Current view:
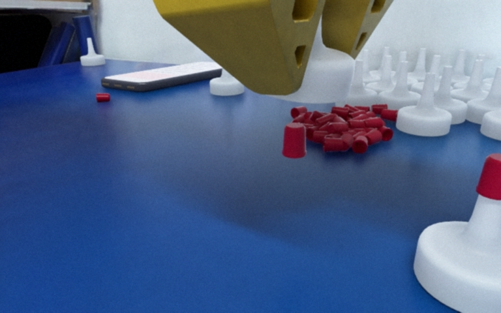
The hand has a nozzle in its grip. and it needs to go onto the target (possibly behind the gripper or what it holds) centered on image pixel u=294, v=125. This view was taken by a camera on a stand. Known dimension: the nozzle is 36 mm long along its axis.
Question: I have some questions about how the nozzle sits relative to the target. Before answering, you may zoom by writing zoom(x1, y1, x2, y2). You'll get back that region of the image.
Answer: zoom(230, 10, 380, 160)
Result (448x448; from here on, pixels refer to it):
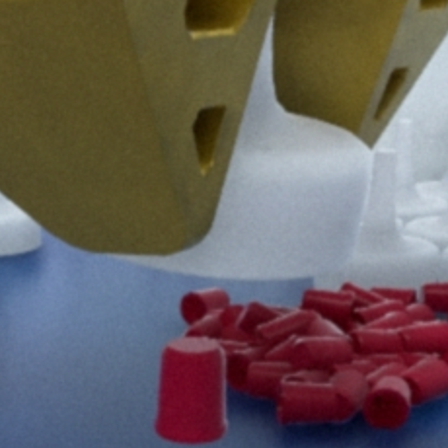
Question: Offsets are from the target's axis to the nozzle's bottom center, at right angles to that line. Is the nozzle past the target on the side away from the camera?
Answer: Yes
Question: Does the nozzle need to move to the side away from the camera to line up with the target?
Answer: No
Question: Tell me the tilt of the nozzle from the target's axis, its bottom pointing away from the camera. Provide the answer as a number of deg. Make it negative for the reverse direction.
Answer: +4
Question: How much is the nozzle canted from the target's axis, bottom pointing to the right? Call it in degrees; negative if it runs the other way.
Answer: -6
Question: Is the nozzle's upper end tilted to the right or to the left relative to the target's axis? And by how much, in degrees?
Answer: 6 deg right
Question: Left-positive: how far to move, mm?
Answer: 1 mm
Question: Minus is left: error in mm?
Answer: 1 mm
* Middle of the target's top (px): (192, 344)
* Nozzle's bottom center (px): (206, 232)
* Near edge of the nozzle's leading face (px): (205, 277)
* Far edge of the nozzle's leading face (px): (208, 196)
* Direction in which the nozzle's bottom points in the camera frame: [-0.08, 0.89, 0.45]
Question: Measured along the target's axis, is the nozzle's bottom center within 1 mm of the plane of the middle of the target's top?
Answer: No
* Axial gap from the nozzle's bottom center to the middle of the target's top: 13 mm
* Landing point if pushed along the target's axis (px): (203, 341)
